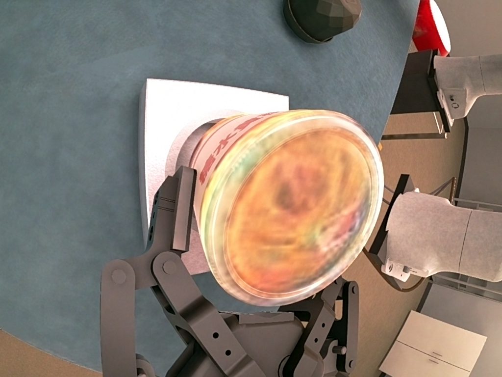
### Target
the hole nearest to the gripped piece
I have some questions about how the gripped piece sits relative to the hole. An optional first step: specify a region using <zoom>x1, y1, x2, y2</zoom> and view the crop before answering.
<zoom>130, 50, 420, 340</zoom>
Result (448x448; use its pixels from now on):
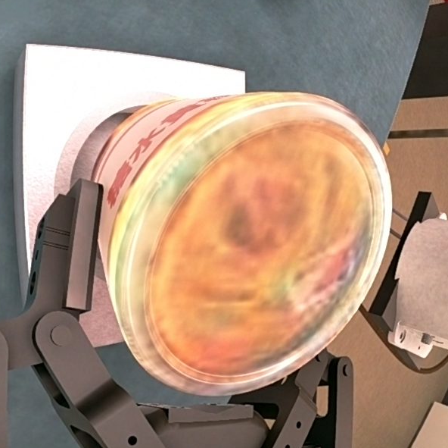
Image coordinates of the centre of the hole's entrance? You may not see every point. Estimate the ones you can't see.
[153, 191]
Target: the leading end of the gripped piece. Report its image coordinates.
[180, 190]
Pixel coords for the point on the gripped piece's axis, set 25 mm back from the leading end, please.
[209, 212]
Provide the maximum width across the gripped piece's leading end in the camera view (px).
183
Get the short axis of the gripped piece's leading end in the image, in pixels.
160
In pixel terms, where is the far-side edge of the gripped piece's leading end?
[254, 201]
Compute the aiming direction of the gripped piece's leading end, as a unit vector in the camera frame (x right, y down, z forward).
[-0.41, -0.34, 0.85]
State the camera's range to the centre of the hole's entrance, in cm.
19.0 cm
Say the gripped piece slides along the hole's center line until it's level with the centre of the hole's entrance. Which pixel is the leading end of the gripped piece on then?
[140, 187]
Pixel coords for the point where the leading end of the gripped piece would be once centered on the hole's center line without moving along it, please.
[195, 195]
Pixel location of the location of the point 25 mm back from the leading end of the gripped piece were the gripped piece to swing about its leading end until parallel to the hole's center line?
[217, 194]
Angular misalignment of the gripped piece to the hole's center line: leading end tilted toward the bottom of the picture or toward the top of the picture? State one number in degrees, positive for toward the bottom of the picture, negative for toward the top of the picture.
-14
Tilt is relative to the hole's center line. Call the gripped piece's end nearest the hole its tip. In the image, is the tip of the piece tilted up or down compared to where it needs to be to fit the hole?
up
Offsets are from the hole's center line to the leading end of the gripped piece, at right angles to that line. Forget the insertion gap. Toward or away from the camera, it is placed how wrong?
Too much toward the camera
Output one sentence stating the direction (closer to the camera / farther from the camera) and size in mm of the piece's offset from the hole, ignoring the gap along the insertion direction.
The piece is 7.3 mm closer to the camera.
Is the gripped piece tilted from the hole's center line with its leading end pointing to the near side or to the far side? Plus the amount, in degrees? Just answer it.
5° to the far side
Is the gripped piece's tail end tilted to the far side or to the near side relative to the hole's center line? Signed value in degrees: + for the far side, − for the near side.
-5
